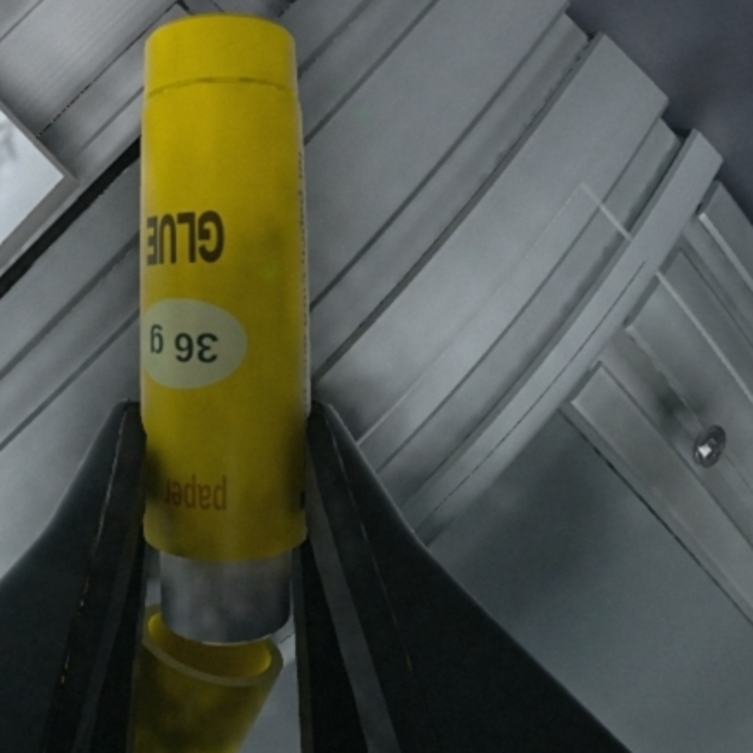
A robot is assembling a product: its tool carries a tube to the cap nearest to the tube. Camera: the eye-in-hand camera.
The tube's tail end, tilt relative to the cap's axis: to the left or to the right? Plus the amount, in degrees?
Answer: Left, 19 degrees
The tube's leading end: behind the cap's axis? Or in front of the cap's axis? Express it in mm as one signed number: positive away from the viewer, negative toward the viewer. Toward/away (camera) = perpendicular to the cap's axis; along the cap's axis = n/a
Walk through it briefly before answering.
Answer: Leading end at [225, 619], cap at [209, 641]
Gap along the axis ≈ 7.9 mm
Pushed straight in, it lands at [208, 657]
Its miss has a component of 15.5 px toward the viewer
Scale that way ≈ 2.88 px/mm
Offset = 15.5 / 2.88 = 5.4 mm
So: -5.4
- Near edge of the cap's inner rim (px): [196, 670]
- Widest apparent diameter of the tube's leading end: 128 px
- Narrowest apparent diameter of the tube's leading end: 54 px
